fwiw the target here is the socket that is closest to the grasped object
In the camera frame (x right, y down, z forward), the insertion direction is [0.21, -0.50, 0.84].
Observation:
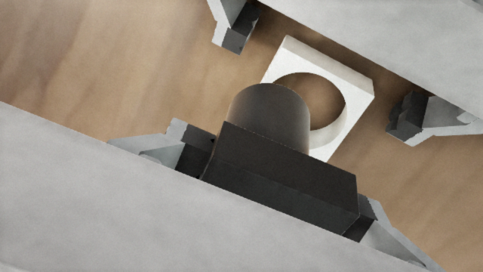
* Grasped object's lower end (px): [268, 117]
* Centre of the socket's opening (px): [302, 112]
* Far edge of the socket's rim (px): [292, 148]
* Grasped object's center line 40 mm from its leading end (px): [258, 181]
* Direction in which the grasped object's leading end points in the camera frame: [0.15, -0.62, 0.77]
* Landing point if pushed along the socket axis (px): [274, 101]
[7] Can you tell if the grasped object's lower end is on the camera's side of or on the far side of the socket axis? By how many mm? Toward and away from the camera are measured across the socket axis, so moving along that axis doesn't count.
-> Camera's side, 2.5 mm
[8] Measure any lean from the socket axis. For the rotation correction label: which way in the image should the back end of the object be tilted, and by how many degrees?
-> Left, 5°
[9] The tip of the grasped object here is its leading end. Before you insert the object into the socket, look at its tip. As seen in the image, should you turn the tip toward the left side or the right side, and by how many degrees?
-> The right side, 5 degrees
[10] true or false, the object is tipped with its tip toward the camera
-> true
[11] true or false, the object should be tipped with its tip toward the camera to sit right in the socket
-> false
